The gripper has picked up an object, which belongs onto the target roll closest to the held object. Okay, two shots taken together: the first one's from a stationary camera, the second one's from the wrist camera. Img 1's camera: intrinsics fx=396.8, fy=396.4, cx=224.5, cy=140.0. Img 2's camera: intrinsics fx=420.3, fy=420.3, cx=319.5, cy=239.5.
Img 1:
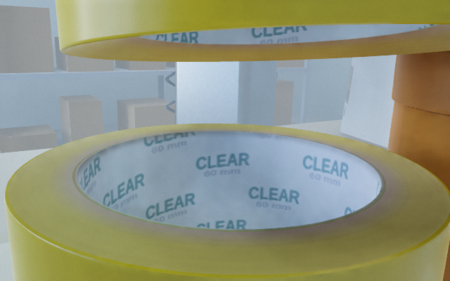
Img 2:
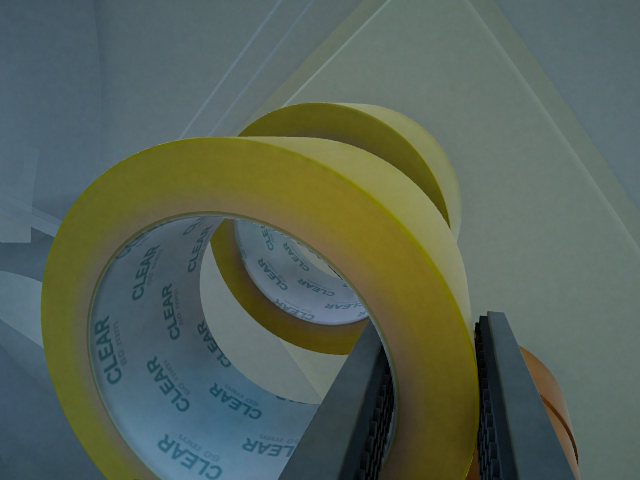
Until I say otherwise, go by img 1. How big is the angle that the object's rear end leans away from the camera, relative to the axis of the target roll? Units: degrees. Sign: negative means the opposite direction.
5

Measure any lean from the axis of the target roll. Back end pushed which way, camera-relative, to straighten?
Toward the camera.

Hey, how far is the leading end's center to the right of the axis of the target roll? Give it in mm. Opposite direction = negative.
13.6

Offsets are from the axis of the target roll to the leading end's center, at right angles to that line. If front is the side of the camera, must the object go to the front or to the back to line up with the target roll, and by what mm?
To the front, 7.4 mm.

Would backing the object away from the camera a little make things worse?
Yes

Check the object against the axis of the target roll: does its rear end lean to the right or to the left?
Left
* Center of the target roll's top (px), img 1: (229, 163)
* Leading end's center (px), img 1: (280, 52)
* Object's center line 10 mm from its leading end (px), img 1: (280, 16)
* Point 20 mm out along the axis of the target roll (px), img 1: (230, 95)
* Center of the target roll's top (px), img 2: (315, 239)
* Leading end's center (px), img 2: (304, 296)
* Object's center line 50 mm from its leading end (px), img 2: (245, 361)
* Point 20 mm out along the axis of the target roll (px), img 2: (297, 252)
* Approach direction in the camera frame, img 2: [0.37, -0.28, 0.89]
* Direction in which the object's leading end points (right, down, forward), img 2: [0.29, -0.23, 0.93]
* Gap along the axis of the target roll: 32.2 mm
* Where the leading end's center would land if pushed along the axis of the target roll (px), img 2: (333, 268)
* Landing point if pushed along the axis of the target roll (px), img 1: (274, 158)
